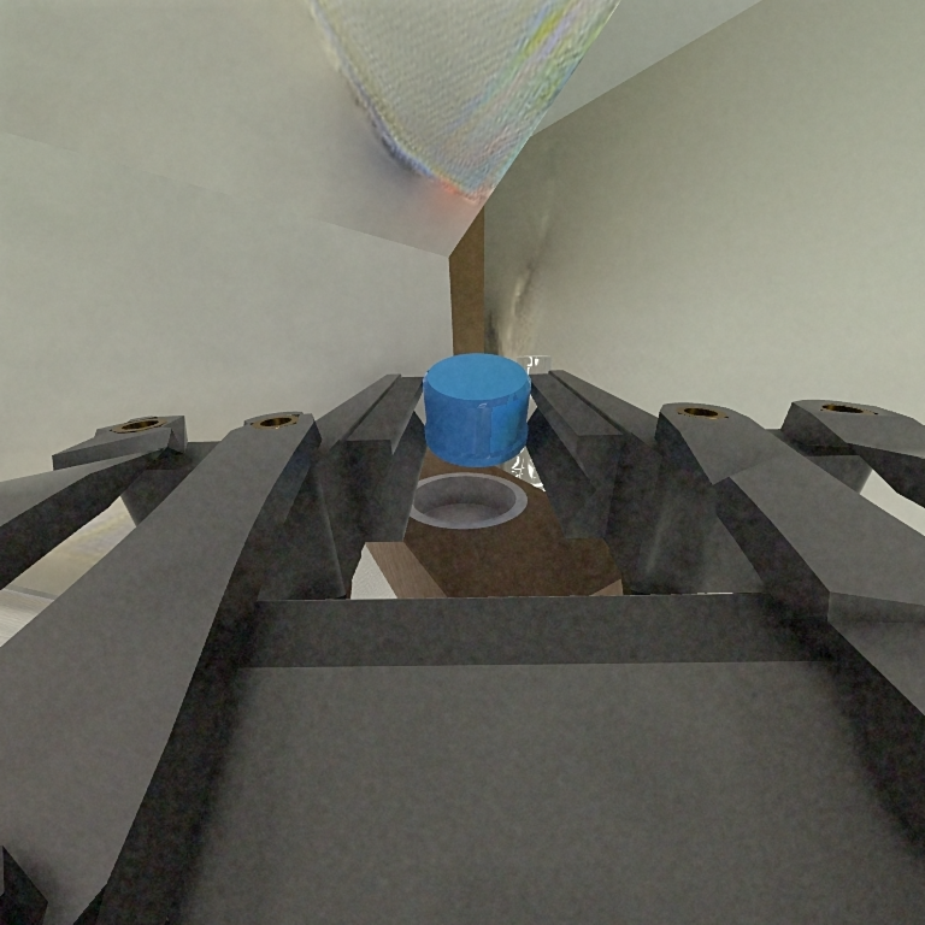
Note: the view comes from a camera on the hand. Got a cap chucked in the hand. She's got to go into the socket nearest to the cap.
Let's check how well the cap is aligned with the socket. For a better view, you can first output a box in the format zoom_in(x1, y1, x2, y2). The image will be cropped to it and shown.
zoom_in(370, 330, 640, 600)
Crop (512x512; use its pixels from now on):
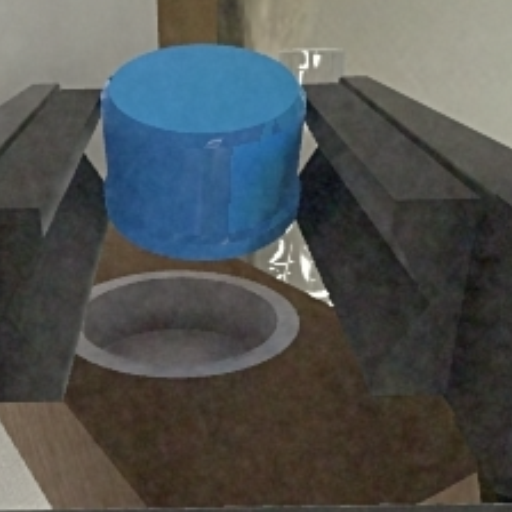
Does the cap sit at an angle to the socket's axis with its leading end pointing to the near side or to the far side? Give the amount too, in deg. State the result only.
21 degrees to the far side
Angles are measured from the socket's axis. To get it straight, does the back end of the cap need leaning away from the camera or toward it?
Away from the camera
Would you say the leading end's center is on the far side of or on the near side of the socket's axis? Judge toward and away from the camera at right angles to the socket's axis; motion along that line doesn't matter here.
Near side
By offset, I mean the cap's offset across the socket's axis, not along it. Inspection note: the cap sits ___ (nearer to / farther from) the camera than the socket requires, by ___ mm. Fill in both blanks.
Nearer to, 4 mm
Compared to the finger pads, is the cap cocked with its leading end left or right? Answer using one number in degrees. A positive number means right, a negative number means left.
-1
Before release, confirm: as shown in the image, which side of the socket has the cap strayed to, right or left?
Right
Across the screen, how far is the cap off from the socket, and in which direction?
4 mm to the right
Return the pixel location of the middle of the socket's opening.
[178, 314]
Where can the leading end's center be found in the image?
[201, 196]
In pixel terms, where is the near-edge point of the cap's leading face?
[203, 260]
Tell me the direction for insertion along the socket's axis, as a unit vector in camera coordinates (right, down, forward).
[0.01, 0.94, 0.34]
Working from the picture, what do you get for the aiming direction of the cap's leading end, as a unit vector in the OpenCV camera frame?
[0.02, 0.75, 0.66]
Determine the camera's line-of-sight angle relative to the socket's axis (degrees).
64
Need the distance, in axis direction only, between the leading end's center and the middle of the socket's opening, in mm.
24
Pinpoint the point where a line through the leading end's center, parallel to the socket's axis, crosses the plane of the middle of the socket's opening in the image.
[201, 324]
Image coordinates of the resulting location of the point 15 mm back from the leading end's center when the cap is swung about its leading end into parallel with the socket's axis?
[202, 107]
